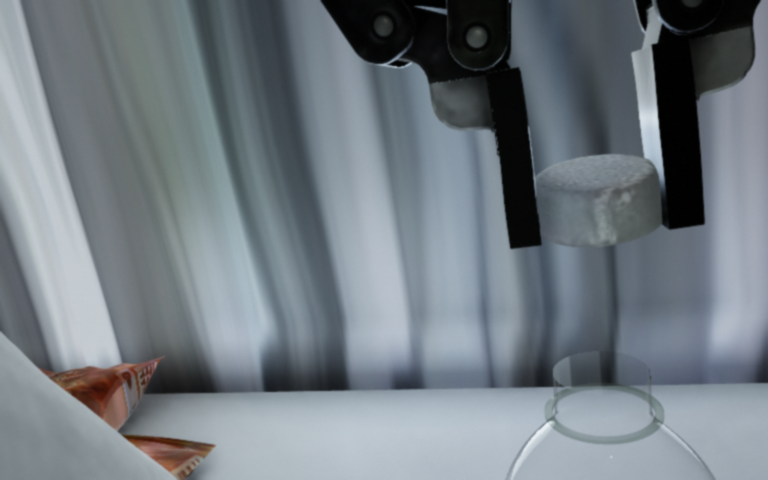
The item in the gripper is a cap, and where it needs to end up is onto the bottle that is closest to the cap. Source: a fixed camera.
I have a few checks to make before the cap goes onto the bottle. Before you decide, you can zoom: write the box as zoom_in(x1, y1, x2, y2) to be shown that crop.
zoom_in(408, 50, 768, 410)
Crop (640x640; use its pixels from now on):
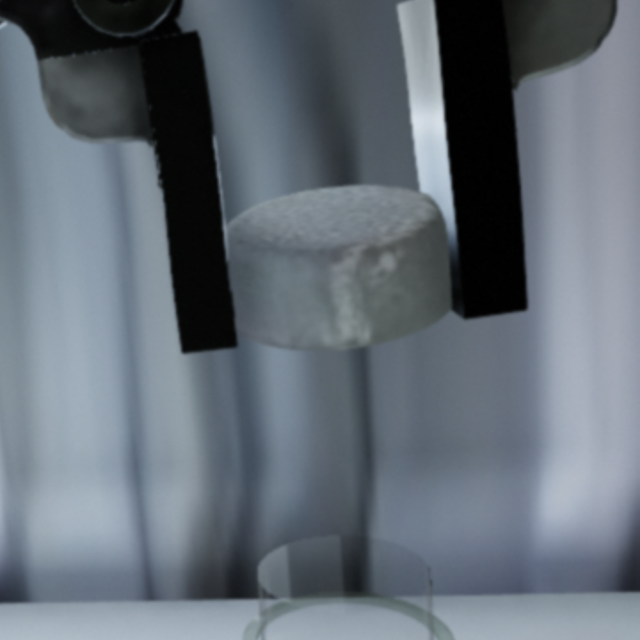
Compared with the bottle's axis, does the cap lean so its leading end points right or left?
right
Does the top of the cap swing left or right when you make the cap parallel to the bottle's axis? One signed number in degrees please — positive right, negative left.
2
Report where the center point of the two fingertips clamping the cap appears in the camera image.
(342, 322)
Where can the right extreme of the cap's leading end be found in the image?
(457, 293)
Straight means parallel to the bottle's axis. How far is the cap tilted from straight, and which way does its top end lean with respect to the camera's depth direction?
7 degrees, top end toward the camera
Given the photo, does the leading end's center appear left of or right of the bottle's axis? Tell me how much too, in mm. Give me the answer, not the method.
1.6 mm right
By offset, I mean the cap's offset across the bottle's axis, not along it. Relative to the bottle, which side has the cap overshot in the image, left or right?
Right
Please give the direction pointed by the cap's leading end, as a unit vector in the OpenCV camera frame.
[0.21, 0.91, 0.36]
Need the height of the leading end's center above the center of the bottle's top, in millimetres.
36.9
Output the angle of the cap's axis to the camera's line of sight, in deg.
67
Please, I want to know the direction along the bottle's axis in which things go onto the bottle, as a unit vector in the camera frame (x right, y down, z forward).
[0.14, 0.96, 0.26]
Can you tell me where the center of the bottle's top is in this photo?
(341, 571)
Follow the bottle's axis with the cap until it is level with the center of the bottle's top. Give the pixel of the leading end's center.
(353, 567)
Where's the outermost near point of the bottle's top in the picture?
(344, 613)
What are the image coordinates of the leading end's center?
(338, 305)
